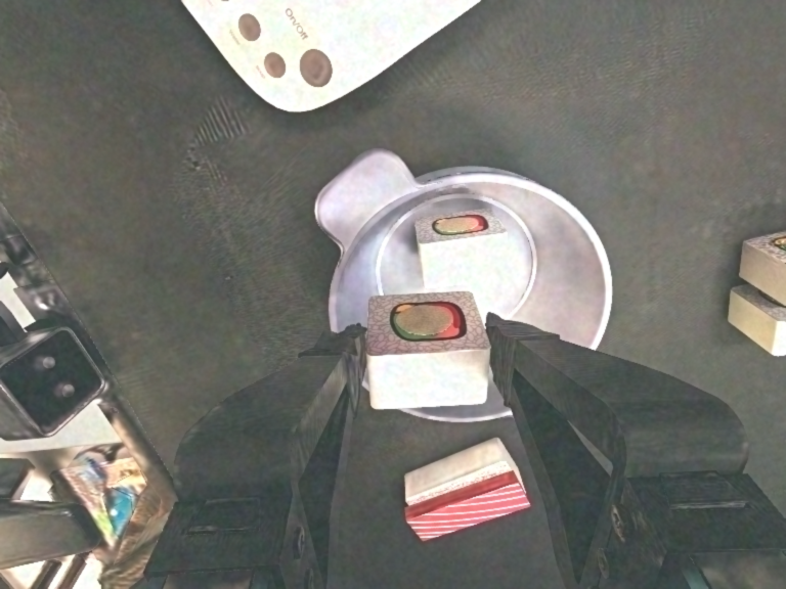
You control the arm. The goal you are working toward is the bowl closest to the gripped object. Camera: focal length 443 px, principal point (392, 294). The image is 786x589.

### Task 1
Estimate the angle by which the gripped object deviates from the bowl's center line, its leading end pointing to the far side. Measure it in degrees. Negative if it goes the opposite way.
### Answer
-1.2
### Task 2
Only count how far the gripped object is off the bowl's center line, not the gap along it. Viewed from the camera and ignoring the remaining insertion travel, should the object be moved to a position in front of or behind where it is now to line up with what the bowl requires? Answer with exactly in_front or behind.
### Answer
behind
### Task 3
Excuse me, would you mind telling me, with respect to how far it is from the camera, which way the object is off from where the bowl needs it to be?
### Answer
Too near the camera
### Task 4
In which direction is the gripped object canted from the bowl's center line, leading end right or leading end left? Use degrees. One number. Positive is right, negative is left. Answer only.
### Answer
-1.0
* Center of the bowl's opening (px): (471, 317)
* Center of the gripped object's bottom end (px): (415, 315)
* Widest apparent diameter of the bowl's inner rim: 271 px
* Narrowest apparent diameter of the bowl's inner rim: 232 px
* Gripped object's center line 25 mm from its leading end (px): (420, 350)
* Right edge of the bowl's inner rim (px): (608, 288)
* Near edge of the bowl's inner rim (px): (446, 186)
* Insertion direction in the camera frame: [-0.01, -0.46, 0.89]
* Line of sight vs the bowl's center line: 32.2 degrees
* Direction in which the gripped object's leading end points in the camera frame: [-0.03, -0.48, 0.88]
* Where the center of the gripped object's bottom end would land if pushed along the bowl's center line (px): (415, 313)
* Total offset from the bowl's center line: 23.8 mm
